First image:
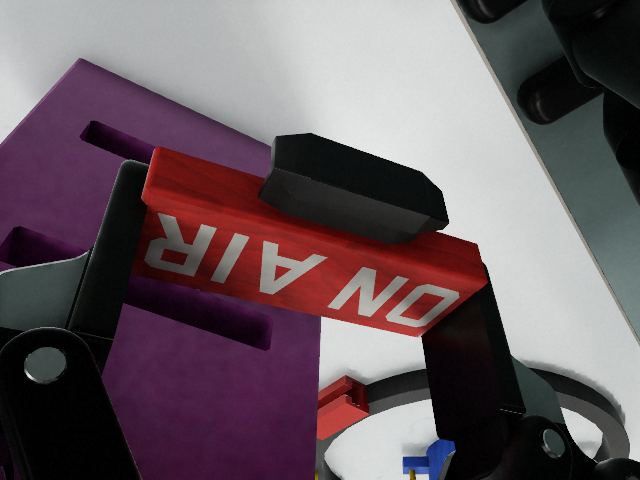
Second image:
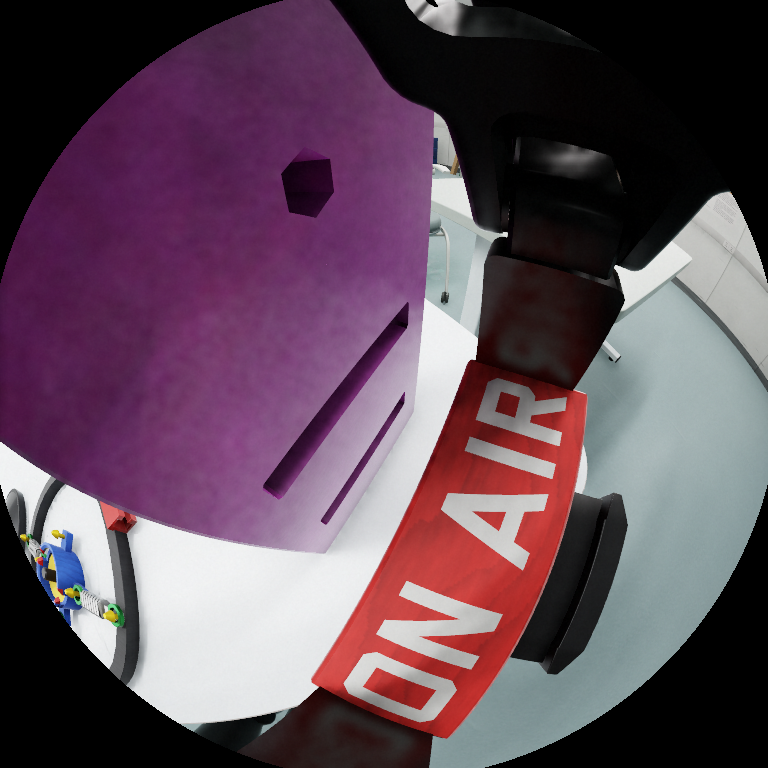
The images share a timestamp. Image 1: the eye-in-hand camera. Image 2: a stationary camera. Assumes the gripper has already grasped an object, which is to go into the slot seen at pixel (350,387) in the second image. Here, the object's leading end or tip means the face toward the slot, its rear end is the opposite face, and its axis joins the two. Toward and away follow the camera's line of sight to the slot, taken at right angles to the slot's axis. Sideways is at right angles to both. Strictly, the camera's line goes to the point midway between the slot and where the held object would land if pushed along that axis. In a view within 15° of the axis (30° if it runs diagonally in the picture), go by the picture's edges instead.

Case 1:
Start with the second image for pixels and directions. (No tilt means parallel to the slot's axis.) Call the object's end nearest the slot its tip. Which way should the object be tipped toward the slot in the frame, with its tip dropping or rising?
rising

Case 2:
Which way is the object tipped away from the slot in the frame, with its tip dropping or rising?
dropping

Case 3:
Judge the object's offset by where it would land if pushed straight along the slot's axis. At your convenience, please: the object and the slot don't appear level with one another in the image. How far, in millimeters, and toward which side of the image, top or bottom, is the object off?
Toward the bottom, 22.9 mm

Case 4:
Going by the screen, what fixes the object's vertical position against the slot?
Bring it higher

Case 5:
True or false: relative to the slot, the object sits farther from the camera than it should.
False

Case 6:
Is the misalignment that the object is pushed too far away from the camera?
No

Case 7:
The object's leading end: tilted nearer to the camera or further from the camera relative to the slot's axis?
further

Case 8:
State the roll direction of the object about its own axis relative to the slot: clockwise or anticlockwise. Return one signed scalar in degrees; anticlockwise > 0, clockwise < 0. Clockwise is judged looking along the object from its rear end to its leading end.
7
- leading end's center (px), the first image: (286, 289)
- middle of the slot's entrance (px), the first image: (148, 291)
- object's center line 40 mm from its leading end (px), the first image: (367, 178)
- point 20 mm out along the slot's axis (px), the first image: (170, 244)
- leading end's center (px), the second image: (402, 526)
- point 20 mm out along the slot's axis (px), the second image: (412, 416)
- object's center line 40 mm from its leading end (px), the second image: (590, 585)
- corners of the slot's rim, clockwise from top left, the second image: (408, 300), (408, 326), (280, 500), (260, 488)
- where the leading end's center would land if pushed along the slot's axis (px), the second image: (275, 449)
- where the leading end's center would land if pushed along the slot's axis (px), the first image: (236, 357)

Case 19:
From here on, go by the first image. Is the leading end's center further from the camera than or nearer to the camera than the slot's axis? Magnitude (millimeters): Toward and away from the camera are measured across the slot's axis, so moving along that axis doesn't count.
nearer, 5.2 mm

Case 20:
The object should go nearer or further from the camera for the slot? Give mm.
Further, 5.2 mm.
